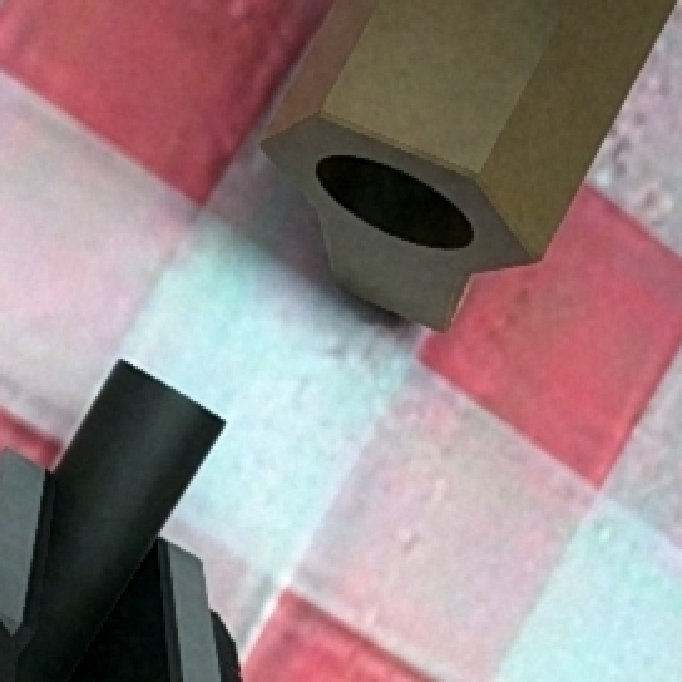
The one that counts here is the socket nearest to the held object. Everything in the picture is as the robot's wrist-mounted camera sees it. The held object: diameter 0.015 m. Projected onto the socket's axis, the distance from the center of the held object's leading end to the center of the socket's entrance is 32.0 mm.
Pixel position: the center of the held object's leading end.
(173, 389)
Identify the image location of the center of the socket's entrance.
(393, 204)
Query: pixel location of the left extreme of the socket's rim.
(316, 164)
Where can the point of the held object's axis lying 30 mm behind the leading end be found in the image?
(44, 606)
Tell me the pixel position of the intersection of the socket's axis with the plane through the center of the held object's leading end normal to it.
(267, 440)
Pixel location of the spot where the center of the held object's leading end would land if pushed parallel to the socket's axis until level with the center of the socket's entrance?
(300, 152)
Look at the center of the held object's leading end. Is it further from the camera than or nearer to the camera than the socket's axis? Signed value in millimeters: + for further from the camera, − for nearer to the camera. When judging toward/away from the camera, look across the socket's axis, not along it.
-1
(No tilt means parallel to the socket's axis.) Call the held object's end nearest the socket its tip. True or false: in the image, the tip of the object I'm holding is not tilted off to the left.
True
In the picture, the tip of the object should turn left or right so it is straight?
left
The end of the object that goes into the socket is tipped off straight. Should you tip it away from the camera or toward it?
away
